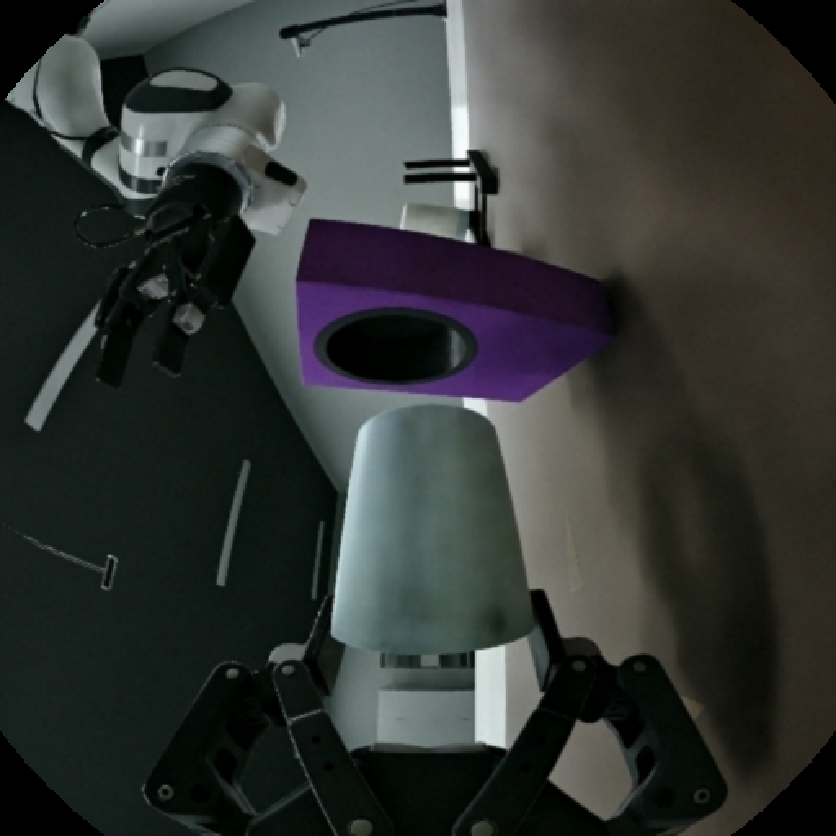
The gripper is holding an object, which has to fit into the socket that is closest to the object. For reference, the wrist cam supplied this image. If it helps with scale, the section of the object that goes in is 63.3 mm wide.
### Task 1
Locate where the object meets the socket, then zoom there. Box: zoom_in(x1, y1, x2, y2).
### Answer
zoom_in(210, 220, 700, 710)
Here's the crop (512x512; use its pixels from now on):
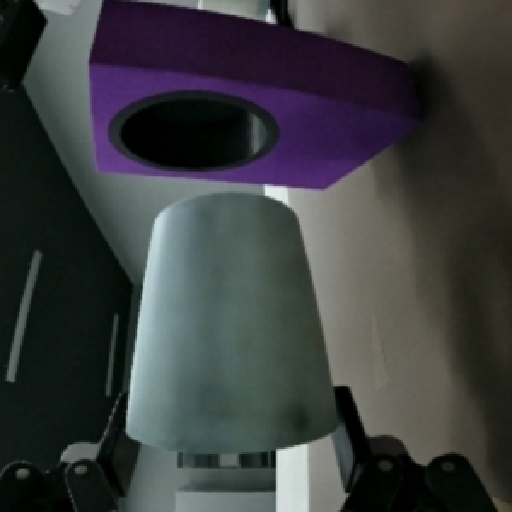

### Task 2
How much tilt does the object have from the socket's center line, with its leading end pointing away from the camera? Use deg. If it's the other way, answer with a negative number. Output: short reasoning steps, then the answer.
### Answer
If it were straight, the object would be seen about 74° from end-on
It's seen about 69° from end-on
Its back end leans 74 - 69 = 5° toward the camera, so its leading end points away from the camera
Final answer: 5

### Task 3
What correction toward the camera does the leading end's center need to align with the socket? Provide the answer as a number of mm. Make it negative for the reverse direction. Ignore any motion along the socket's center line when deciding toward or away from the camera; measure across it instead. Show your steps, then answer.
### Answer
Leading end at (226, 217), socket at (193, 139)
Gap along the axis ≈ 35.7 mm
Pushed straight in, it lands at (224, 138)
Its miss has a component of 0.7 px toward the camera
Scale that way ≈ 1.06 px/mm
Offset = 0.7 / 1.06 = 0.7 mm
Final answer: -0.7

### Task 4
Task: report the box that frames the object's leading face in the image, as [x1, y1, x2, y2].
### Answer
[160, 188, 291, 237]

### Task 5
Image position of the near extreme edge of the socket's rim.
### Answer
(189, 98)

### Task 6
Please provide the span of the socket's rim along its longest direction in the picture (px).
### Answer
146 px

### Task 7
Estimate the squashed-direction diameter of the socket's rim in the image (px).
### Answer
69 px

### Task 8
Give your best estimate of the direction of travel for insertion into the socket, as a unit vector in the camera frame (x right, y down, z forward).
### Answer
[-0.02, -0.95, 0.30]
